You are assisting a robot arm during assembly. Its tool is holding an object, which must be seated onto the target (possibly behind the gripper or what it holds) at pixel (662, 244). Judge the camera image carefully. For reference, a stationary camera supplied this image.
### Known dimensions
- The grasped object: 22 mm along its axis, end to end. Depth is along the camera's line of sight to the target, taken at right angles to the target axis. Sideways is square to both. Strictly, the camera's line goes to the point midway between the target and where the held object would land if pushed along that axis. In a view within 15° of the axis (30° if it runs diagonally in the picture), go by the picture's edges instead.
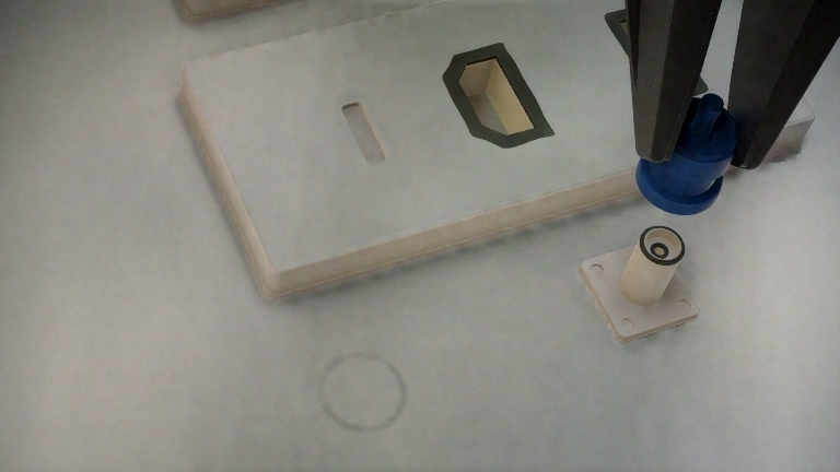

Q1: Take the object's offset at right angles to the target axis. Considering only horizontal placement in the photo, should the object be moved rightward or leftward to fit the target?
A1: It should be moved rightward.
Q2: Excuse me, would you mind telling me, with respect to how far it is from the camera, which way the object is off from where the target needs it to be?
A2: Too far from the camera
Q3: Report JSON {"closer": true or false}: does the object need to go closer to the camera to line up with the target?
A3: {"closer": true}
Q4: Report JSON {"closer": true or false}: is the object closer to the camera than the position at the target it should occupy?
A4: {"closer": false}
